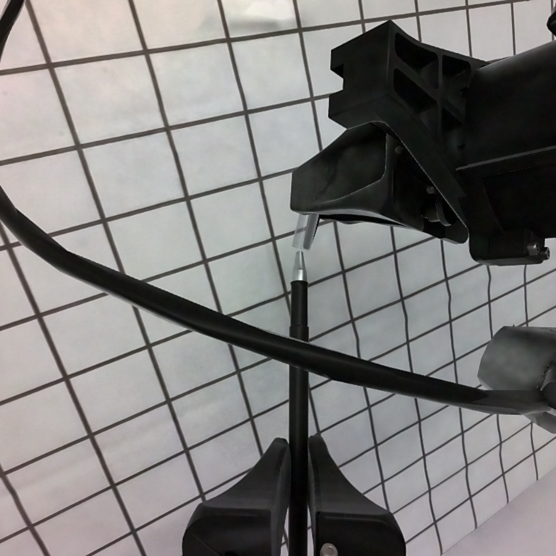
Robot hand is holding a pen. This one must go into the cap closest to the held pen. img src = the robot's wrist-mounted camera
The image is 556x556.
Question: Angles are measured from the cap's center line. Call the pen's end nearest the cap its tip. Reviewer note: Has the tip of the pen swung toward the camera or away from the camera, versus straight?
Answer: The tip has swung 20° away from the camera.

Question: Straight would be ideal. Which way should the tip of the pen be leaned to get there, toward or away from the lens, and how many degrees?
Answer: Toward the lens, 20°

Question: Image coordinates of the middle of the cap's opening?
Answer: (300, 248)

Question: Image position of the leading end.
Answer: (299, 251)

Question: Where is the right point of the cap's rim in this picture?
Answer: (309, 250)

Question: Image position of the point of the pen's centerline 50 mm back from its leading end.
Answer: (298, 355)

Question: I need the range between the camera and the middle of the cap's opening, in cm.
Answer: 21.7 cm

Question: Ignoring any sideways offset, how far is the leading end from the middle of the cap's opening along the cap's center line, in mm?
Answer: 1.6 mm

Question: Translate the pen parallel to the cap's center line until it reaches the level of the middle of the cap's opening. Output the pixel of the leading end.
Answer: (300, 248)

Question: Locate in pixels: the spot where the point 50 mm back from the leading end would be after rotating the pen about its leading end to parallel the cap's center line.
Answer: (276, 349)
